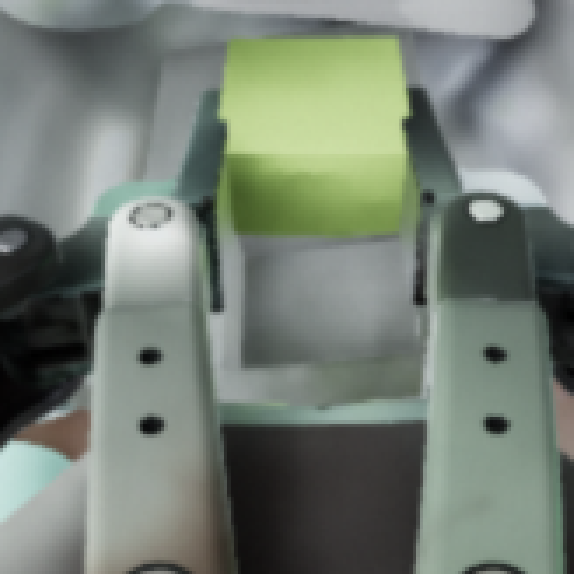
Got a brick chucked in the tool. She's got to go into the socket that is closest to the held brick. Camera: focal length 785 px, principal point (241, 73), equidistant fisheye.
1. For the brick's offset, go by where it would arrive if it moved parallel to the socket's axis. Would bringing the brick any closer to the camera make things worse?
No

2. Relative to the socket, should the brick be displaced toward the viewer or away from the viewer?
Toward the viewer

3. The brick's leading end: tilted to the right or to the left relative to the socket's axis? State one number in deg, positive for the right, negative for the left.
-10

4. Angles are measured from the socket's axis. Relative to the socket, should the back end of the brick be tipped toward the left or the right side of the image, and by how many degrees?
Toward the left side, 10 degrees

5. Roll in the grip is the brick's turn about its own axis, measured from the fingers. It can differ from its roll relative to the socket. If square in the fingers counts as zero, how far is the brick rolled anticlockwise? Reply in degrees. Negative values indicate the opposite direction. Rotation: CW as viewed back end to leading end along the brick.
0

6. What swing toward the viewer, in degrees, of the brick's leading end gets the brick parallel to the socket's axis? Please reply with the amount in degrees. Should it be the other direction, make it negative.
-3
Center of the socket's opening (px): (317, 279)
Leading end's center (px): (314, 186)
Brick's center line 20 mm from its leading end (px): (314, 106)
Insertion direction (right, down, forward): [0.22, 0.74, 0.64]
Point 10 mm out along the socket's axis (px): (309, 248)
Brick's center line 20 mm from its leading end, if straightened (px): (296, 113)
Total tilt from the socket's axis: 10 deg
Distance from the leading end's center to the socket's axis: 18.4 mm
